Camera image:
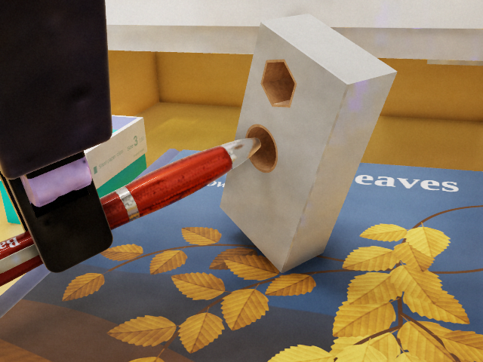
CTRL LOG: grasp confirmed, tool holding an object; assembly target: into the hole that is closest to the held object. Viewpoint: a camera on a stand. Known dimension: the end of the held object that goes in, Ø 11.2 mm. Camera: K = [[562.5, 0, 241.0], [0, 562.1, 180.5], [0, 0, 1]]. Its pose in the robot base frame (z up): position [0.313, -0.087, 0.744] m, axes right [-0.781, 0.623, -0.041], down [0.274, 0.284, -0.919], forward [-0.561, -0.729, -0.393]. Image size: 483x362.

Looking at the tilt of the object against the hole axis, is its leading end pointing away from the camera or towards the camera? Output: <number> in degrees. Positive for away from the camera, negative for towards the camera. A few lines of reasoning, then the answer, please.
If it were straight, the object would be seen about 53° from end-on
It's seen about 64° from end-on
Its back end leans 64 - 53 = 11° away from the camera, so its leading end points towards the camera
Final answer: -11
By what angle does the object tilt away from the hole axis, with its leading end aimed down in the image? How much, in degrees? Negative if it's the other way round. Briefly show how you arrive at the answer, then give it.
Leading end at x=258, y=142
50 mm back along its center line: x=139, y=198
If it were straight, that would be at x=141, y=178
The difference has a component of 19.0 px down in the image
At about 3.0 px/mm, that's 19.0 / 3.0 = 6.3 mm
Its back end leans asin(6.3 / 50) = 7° that way, so its leading end points up in the image
Final answer: -7
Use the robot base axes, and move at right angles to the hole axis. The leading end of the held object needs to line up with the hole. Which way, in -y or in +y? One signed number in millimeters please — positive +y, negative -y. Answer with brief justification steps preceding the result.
Move down in the image ≈ 2.6 mm, along [0.00, 0.42, -0.91]
Move away from the camera ≈ 0.6 mm, along [0.00, -0.91, -0.42]
y: 2.6 × 0.42 + 0.6 × -0.91 = 0.5 mm
Final answer: 0.5
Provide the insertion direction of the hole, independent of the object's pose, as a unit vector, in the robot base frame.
[-1.00, 0.00, 0.00]
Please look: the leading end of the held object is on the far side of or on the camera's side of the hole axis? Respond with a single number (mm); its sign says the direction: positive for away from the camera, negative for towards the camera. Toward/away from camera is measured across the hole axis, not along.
-0.6
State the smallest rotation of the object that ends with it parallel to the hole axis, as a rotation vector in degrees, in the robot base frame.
[0, -11, 7]
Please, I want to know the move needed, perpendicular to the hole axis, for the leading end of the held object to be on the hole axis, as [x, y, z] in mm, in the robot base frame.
[0.0, 0.6, -2.6]
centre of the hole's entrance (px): x=261, y=148
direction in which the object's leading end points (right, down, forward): [0.83, -0.41, 0.38]
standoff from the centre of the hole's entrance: 0.6 mm
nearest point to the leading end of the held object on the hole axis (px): x=259, y=149
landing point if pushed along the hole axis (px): x=259, y=141
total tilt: 13°
